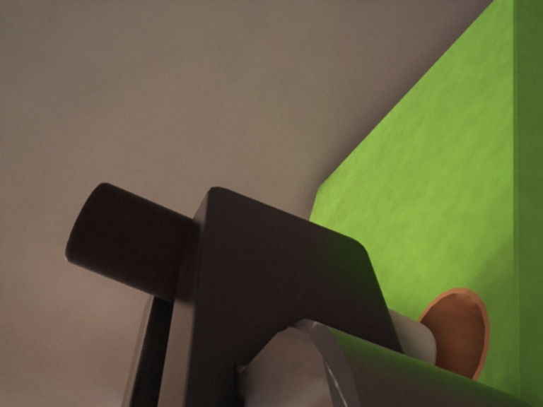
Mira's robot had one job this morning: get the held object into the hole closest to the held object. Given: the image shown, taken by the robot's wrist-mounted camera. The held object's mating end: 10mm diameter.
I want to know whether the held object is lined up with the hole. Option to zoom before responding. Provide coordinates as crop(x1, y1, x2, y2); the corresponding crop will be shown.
crop(300, 187, 520, 407)
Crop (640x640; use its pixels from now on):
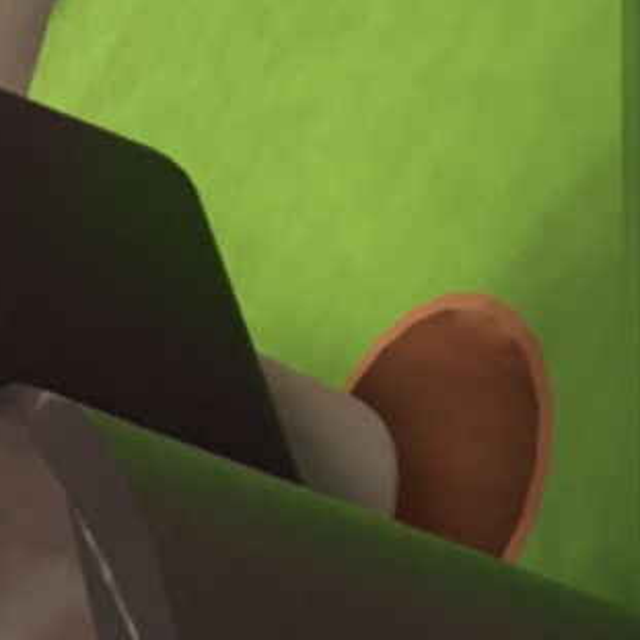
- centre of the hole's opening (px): (416, 468)
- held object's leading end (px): (329, 510)
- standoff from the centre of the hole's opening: 2.9 mm
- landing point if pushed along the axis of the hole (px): (384, 533)

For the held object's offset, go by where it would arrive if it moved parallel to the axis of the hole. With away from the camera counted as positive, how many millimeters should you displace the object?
-0.6 mm

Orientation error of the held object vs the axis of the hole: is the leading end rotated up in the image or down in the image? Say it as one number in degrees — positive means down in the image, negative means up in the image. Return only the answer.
1

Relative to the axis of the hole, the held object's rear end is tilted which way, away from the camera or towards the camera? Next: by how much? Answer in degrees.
towards, 2°
